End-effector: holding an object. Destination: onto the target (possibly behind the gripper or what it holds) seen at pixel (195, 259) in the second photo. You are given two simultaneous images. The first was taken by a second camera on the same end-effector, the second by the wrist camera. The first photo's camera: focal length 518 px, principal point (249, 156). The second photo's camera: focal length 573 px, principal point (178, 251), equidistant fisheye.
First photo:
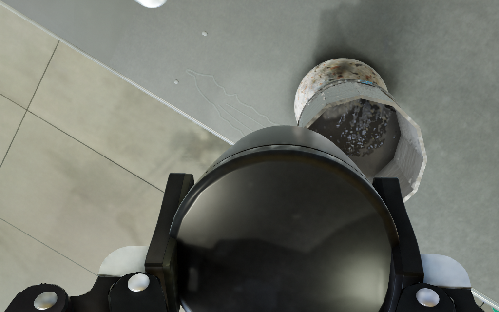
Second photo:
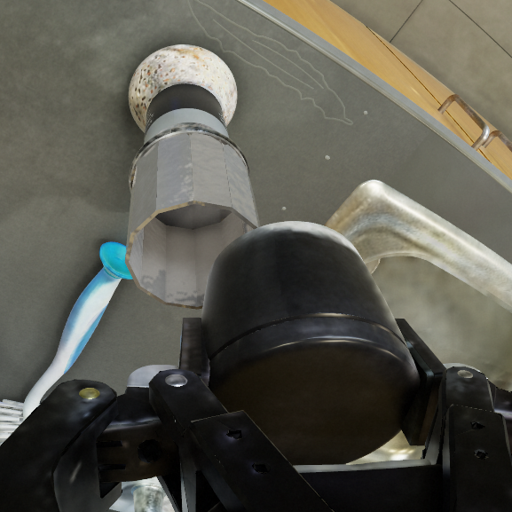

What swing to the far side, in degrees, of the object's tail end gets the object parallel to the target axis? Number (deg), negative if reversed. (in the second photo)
1.8

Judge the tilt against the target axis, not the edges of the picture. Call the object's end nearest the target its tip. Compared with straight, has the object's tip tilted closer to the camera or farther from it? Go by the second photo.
Farther from the camera.

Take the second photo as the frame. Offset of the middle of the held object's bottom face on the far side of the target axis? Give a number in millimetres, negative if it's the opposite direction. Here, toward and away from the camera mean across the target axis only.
-2.8

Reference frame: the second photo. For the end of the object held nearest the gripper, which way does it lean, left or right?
left

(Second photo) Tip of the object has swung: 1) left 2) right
2
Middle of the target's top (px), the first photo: (359, 160)
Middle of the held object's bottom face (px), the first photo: (283, 195)
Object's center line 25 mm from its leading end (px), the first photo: (284, 224)
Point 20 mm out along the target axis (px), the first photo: (365, 175)
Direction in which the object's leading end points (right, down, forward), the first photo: [0.06, -0.27, 0.96]
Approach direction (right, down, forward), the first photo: [0.11, -0.25, 0.96]
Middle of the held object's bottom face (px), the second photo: (286, 284)
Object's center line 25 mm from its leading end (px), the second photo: (295, 342)
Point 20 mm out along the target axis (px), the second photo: (198, 299)
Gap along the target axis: 22.2 mm
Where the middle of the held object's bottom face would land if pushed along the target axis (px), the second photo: (275, 240)
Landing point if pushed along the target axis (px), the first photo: (286, 177)

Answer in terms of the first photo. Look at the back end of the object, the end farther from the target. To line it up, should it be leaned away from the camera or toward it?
Toward it

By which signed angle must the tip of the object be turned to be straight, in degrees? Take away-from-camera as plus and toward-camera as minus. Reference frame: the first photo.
+1.7°
